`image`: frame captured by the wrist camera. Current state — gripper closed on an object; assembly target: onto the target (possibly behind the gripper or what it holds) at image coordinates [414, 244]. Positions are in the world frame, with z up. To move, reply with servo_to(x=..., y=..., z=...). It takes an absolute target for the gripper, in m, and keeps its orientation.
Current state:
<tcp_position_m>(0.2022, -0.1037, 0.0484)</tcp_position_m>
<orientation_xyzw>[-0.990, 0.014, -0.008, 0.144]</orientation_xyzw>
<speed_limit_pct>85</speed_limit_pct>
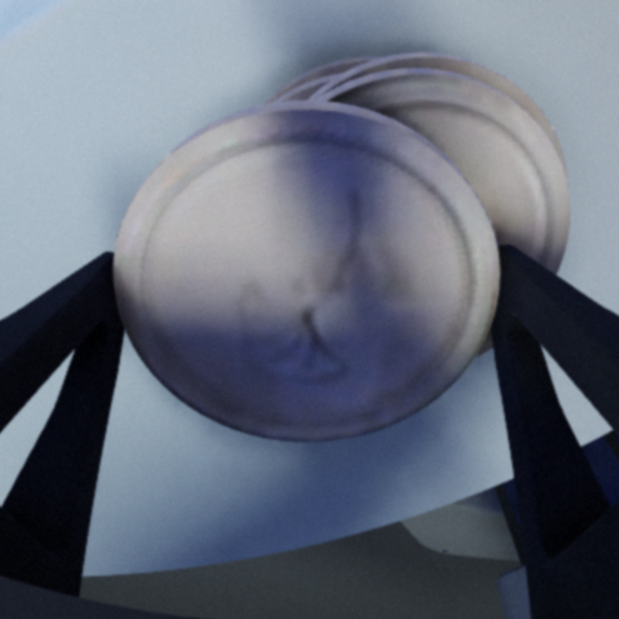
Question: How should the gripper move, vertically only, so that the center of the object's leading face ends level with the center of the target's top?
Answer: servo_to(x=0.2022, y=-0.1037, z=0.0376)

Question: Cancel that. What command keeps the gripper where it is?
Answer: servo_to(x=0.2022, y=-0.1037, z=0.0484)
